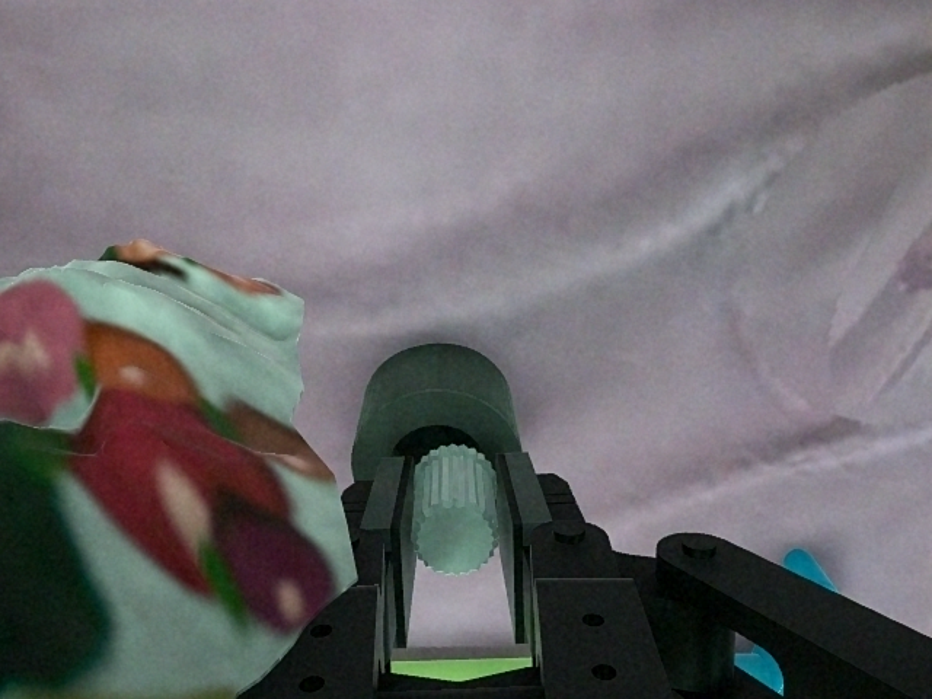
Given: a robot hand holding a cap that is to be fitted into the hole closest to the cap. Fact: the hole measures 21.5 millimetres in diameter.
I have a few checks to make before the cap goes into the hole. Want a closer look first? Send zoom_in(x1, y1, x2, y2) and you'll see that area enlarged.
zoom_in(350, 350, 580, 580)
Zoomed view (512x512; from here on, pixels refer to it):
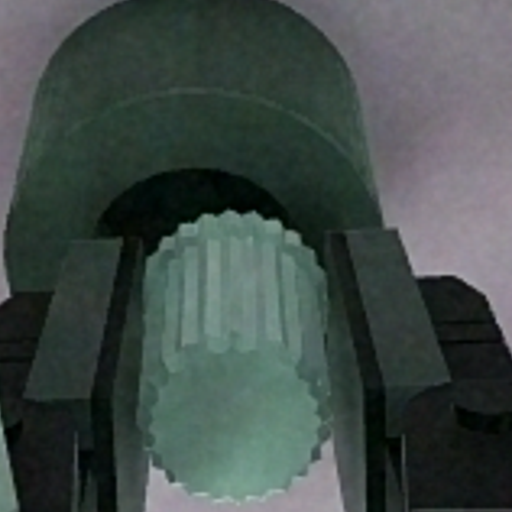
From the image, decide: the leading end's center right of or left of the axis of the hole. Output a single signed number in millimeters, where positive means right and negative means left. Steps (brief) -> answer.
Leading end at (232, 297), hole at (195, 261)
Gap along the axis ≈ 6.3 mm
Pushed straight in, it lands at (232, 261)
Its miss has a component of 36.5 px right
Scale that way ≈ 9.92 px/mm
Offset = 36.5 / 9.92 = 3.7 mm
Final answer: +3.7
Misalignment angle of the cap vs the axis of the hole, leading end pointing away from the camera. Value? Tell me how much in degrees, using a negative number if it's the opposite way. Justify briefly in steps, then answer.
If it were straight, the cap would be seen about 34° from end-on
It's seen about 27° from end-on
Its back end leans 34 - 27 = 7° towards the camera, so its leading end points away from the camera
Final answer: +7
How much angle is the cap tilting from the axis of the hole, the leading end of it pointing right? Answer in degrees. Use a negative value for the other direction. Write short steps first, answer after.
Leading end at (232, 297)
20 mm back along its center line: (234, 404)
If it were straight, that would be at (236, 432)
The difference has a component of 1.4 px left
At about 11.69 px/mm, that's 1.4 / 11.69 = 0.1 mm
Its back end leans asin(0.1 / 20) = 0° that way
Final answer: 0
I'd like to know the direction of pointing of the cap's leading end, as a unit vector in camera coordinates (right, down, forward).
[-0.02, -0.28, 0.96]
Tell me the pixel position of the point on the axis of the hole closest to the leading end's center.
(195, 297)
